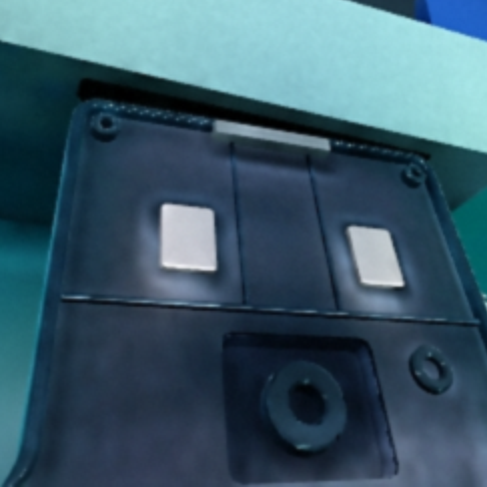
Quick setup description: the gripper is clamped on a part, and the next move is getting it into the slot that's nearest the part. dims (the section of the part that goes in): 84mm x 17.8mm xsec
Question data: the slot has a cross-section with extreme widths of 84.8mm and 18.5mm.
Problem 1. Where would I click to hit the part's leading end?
(259, 150)
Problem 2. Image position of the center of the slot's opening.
(260, 138)
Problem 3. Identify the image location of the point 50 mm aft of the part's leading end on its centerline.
(288, 368)
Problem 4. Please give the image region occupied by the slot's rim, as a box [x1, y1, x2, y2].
[78, 82, 430, 178]
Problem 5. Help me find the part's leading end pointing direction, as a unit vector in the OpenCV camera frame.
[-0.14, -0.68, 0.72]
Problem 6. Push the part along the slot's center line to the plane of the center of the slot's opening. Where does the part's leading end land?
(259, 134)
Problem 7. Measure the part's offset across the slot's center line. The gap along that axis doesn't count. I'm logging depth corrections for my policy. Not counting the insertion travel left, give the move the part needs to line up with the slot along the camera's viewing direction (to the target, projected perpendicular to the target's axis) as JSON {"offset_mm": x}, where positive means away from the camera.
{"offset_mm": 2}
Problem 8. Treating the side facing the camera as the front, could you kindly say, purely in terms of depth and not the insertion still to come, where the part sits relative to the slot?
In front of it
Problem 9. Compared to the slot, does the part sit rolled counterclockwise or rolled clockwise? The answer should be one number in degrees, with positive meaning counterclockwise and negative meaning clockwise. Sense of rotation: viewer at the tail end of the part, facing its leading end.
-1
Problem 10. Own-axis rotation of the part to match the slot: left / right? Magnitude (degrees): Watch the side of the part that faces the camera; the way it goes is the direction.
Left, 1°
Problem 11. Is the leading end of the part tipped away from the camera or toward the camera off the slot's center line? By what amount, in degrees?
Away, 10°
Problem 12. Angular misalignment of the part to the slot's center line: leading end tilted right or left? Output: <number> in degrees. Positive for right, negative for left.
-7
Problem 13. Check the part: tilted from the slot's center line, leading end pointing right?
No
